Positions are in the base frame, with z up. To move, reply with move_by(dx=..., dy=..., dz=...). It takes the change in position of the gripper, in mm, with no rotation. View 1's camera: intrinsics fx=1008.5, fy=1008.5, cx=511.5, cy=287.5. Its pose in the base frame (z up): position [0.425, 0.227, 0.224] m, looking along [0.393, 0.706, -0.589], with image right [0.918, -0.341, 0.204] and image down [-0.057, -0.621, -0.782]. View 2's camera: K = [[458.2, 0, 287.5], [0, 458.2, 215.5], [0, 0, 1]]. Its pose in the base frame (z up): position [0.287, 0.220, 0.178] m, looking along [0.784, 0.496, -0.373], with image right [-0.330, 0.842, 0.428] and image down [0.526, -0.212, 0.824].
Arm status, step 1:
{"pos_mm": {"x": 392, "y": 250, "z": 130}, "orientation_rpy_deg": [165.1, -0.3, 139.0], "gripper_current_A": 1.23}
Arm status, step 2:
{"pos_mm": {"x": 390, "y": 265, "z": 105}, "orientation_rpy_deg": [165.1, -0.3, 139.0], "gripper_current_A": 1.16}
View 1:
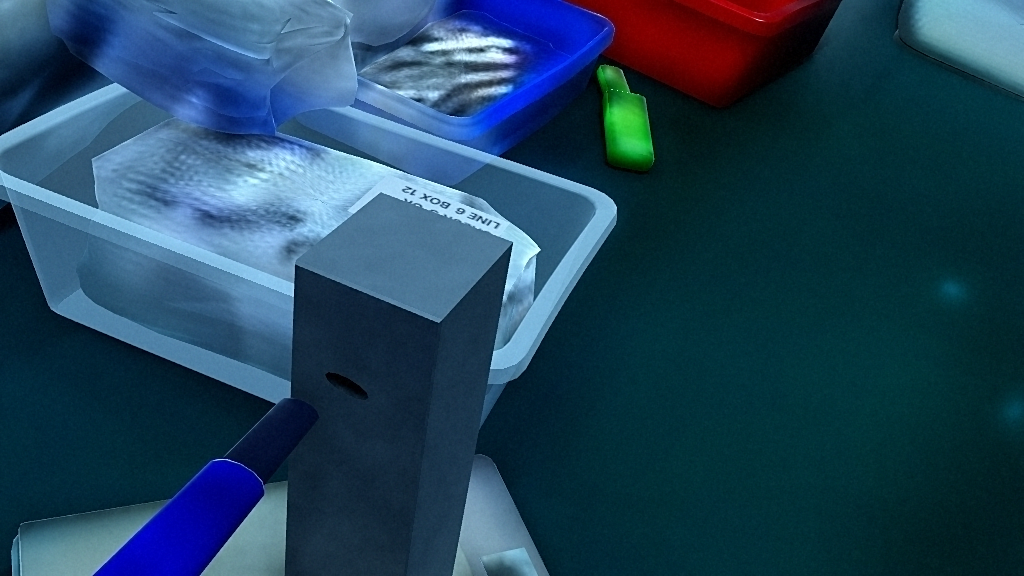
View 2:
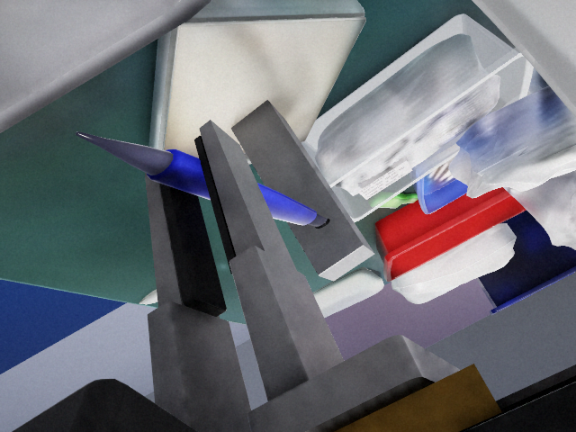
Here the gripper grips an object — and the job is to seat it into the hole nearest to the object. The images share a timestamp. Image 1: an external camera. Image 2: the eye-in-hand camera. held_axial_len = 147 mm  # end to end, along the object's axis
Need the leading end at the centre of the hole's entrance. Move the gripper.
move_by(dx=8, dy=6, dz=-3)
